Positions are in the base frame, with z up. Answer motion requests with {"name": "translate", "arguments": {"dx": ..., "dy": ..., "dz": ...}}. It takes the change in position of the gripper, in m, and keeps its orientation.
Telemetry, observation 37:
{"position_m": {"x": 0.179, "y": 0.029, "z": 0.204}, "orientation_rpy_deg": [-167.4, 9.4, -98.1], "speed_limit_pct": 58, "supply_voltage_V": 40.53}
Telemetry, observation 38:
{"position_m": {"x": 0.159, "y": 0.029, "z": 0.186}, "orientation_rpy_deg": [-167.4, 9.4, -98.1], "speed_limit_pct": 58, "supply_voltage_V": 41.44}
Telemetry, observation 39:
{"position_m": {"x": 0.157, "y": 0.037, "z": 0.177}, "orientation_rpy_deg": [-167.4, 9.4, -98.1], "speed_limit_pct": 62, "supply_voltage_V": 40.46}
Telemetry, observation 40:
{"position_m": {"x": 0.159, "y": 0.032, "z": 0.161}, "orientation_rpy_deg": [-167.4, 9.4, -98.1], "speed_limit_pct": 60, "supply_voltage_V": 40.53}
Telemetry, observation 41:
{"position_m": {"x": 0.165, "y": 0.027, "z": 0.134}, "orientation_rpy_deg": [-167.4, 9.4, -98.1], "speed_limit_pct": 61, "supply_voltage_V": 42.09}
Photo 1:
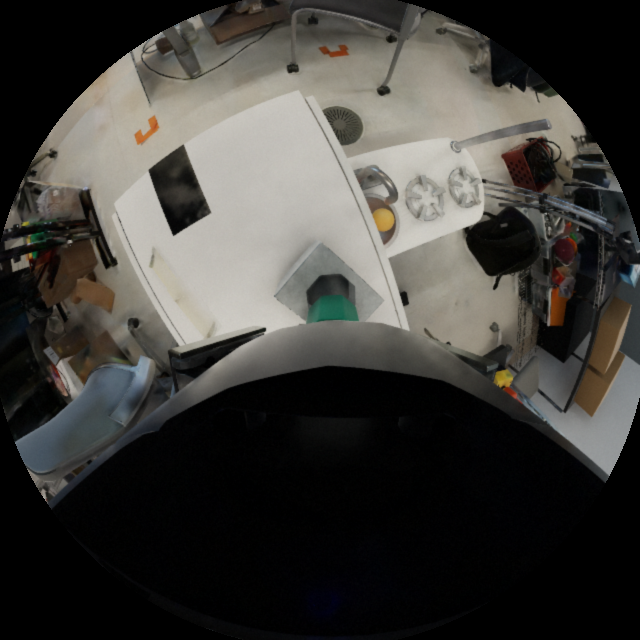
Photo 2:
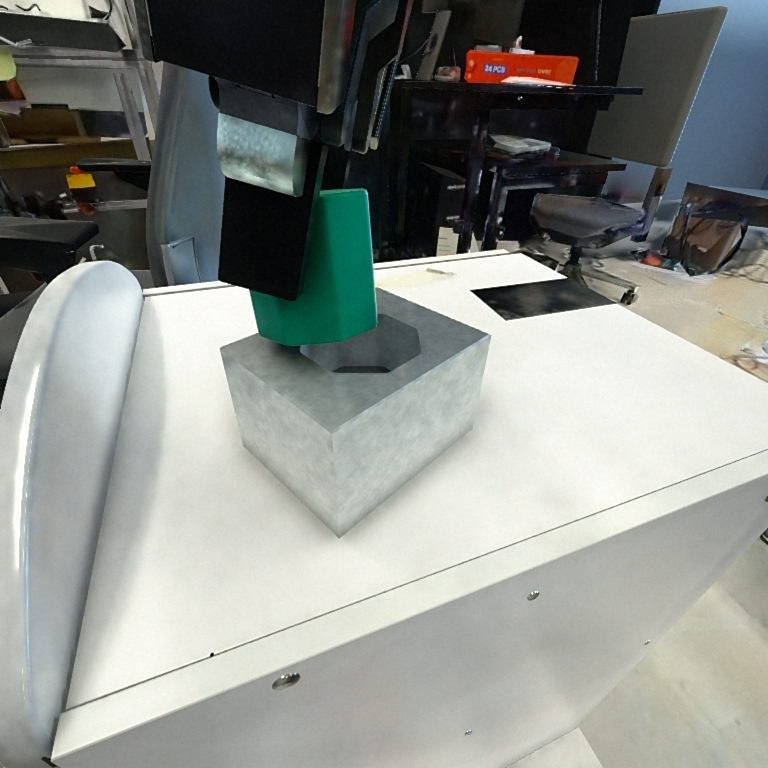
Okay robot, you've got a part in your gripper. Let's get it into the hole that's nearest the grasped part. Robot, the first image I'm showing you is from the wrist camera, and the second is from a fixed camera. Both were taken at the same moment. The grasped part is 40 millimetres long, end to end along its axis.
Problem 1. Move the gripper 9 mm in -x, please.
{"name": "translate", "arguments": {"dx": -0.009, "dy": 0.000, "dz": 0.000}}
